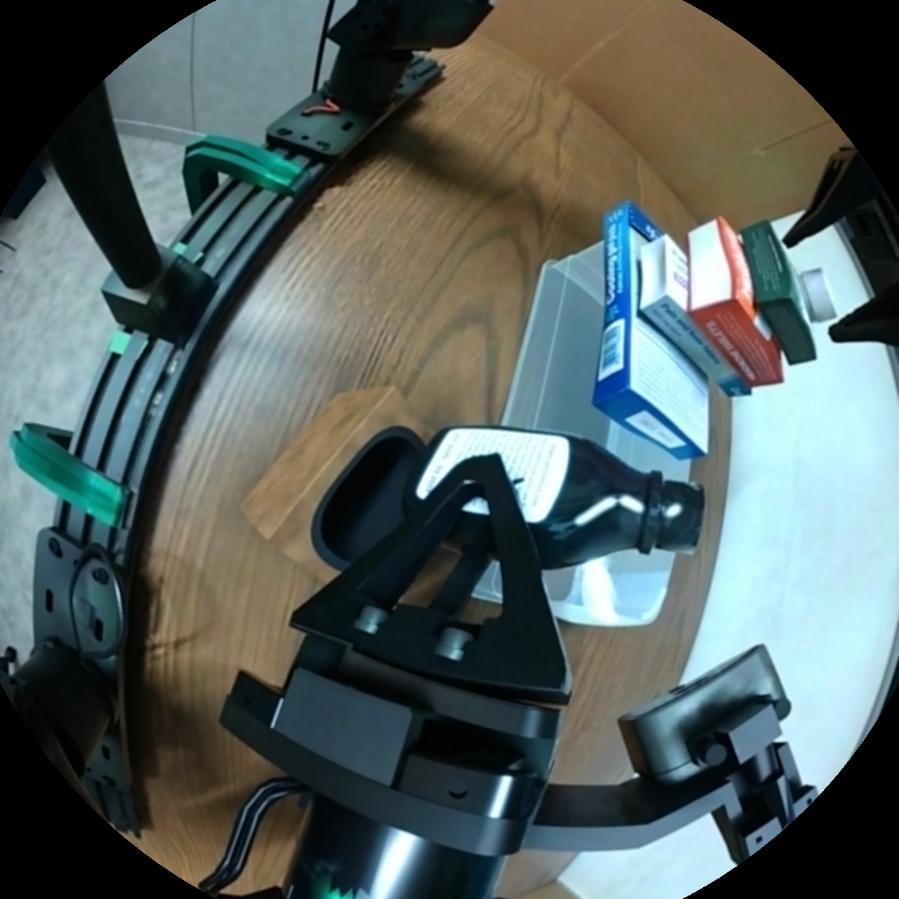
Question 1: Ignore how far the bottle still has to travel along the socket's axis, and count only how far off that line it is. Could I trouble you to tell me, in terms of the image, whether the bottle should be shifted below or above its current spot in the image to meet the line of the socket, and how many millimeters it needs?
Below, 14 mm

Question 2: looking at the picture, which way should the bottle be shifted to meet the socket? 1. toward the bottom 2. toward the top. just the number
1

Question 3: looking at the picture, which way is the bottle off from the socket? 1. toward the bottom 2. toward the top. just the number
2

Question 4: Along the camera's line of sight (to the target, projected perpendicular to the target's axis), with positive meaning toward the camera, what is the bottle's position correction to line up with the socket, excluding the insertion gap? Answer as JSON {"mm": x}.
{"mm": 19}

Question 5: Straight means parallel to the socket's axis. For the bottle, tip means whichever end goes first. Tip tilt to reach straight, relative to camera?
15° away from the camera.
